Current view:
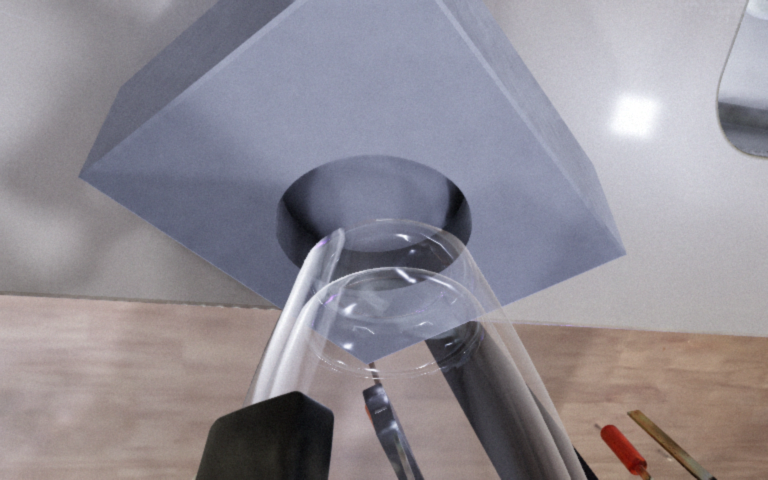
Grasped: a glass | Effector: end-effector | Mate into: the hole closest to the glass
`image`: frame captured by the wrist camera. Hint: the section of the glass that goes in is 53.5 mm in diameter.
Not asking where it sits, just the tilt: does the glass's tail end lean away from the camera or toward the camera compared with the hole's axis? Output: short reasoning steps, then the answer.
If it were straight, the glass would be seen about 51° from end-on
It's seen about 48° from end-on
Its tail end leans 51 - 48 = 3° toward the camera, so its leading end points away from the camera
=> Toward
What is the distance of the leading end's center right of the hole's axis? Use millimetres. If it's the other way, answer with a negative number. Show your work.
Leading end at (385, 277), hole at (373, 230)
Gap along the axis ≈ 12.9 mm
Pushed straight in, it lands at (385, 241)
Its miss has a component of 11.3 px right
Scale that way ≈ 3.59 px/mm
Offset = 11.3 / 3.59 = 3.1 mm
=> 3.1
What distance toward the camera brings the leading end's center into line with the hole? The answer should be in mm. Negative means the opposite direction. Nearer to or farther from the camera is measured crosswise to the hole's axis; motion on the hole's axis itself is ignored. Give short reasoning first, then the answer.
Leading end at (385, 277), hole at (373, 230)
Gap along the axis ≈ 12.9 mm
Pushed straight in, it lands at (385, 241)
Its miss has a component of 10.7 px away from the camera
Scale that way ≈ 2.43 px/mm
Offset = 10.7 / 2.43 = 4.4 mm
=> 4.4
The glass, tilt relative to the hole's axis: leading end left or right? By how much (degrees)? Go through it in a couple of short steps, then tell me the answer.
Leading end at (385, 277)
50 mm back along its center line: (398, 455)
If it were straight, that would be at (390, 461)
The difference has a component of 8.4 px right
At about 4.75 px/mm, that's 8.4 / 4.75 = 1.8 mm
Its tail end leans asin(1.8 / 50) = 2° that way, so its leading end points left
=> Left, 2°
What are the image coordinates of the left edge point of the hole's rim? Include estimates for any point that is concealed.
(275, 232)
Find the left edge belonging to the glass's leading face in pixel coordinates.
(299, 280)
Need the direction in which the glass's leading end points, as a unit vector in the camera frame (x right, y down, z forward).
[-0.05, -0.70, 0.71]
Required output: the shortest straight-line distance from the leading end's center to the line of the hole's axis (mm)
5.4 mm
